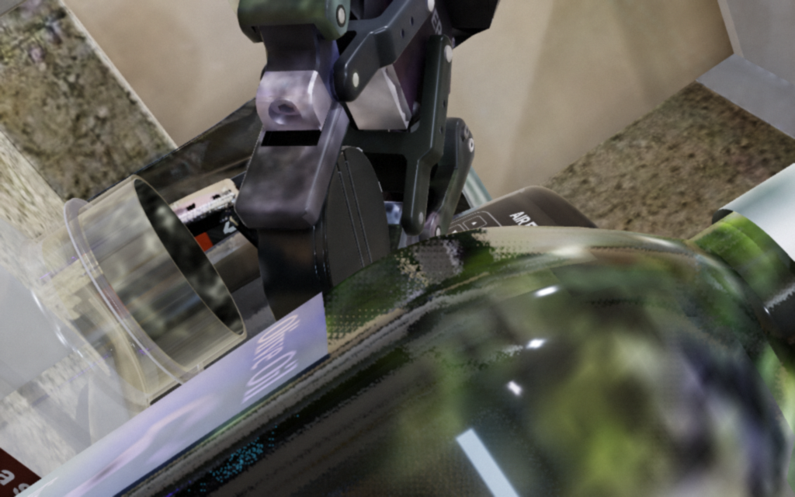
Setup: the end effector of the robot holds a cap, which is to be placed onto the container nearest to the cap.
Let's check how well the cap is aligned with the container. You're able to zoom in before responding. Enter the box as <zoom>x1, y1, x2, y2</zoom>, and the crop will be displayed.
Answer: <zoom>100, 0, 510, 410</zoom>
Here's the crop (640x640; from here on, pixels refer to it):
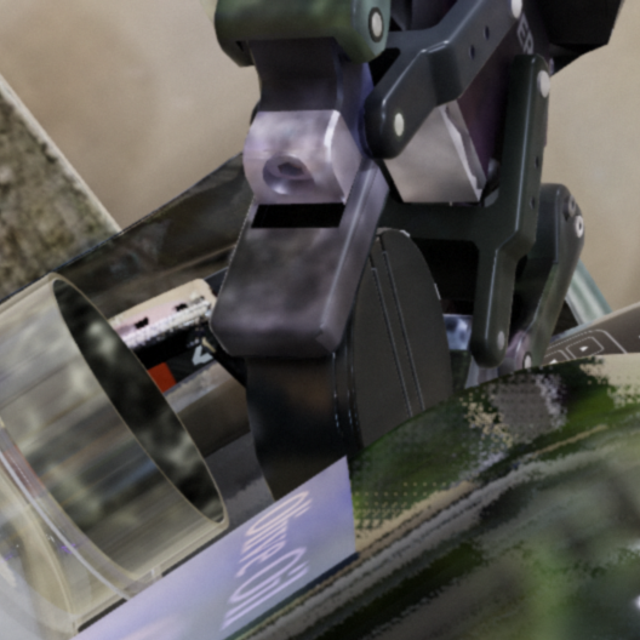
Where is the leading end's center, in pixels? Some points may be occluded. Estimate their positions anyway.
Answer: (307, 386)
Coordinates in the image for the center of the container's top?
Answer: (141, 400)
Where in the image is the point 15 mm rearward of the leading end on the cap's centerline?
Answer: (383, 380)
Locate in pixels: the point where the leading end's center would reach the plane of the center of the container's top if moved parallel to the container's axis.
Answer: (208, 452)
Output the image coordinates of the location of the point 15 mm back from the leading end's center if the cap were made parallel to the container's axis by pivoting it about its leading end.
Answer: (374, 341)
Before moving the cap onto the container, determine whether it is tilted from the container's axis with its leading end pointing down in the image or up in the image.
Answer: up
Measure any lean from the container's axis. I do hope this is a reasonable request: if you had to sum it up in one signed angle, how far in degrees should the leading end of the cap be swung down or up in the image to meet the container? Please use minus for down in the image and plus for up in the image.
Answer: -27°
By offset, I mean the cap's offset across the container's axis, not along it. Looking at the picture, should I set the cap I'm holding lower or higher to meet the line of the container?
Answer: higher
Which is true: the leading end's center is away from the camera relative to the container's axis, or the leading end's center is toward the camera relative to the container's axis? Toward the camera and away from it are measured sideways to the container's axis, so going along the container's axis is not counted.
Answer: away
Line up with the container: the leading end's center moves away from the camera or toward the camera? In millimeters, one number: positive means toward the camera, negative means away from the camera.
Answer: 31.1
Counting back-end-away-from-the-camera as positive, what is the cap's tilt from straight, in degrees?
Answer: -23 degrees
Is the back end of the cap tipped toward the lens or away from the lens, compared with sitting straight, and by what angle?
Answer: Toward the lens, 23°
